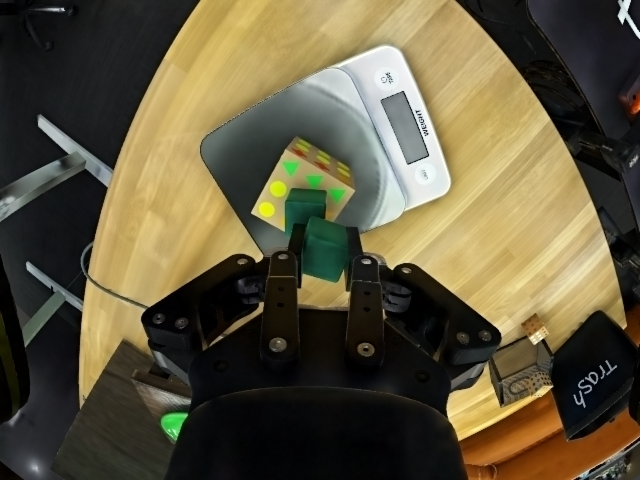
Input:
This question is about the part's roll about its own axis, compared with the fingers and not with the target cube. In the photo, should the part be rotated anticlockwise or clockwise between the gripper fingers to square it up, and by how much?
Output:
It should be rotated 16° anticlockwise between the fingers.
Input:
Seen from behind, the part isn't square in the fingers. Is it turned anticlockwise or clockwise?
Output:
clockwise
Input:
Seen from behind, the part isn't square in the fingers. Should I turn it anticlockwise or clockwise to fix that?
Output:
anticlockwise
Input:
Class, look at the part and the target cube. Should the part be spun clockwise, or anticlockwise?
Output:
anticlockwise
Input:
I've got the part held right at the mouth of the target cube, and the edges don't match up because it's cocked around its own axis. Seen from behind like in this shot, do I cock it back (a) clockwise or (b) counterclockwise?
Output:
b
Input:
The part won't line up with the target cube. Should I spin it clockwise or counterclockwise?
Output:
Spin it 16° counterclockwise.
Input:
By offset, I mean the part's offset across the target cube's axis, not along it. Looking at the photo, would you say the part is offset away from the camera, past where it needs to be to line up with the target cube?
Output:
Yes
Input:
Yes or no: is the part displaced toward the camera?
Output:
No
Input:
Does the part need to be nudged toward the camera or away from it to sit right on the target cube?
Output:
Toward it
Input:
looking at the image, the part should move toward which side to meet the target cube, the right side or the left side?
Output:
the left side
